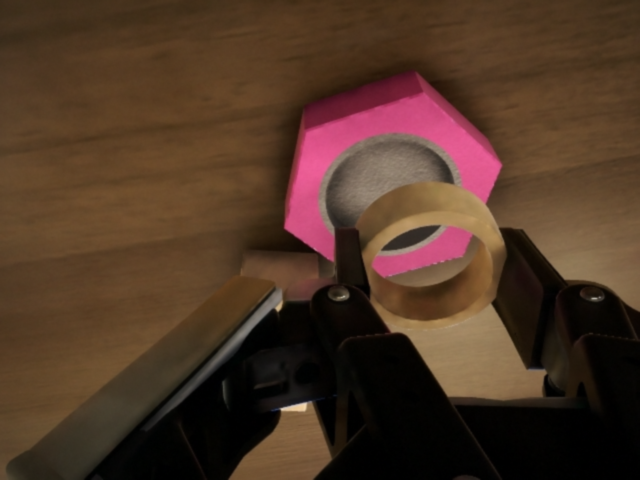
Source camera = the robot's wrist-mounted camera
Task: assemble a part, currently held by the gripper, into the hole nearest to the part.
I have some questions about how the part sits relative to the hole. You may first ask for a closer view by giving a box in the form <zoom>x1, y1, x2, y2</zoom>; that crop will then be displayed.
<zoom>180, 0, 500, 320</zoom>
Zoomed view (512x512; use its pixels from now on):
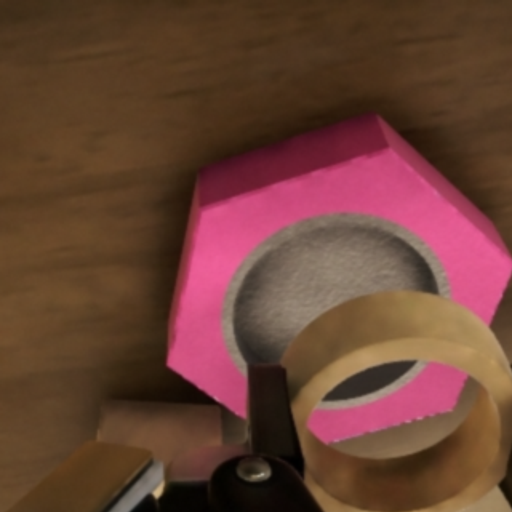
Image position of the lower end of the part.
(387, 388)
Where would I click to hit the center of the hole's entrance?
(336, 317)
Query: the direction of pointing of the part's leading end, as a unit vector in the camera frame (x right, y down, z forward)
[-0.01, -0.59, 0.81]
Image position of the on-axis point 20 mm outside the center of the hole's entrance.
(348, 373)
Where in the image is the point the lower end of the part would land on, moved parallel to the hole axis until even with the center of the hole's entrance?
(362, 295)
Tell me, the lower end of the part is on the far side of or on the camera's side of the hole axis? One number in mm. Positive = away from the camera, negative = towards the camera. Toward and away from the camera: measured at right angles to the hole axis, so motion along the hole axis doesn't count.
-3.8
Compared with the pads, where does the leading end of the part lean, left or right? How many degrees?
0°
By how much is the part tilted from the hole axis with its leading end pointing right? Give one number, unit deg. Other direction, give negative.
1
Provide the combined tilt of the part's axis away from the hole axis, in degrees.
1
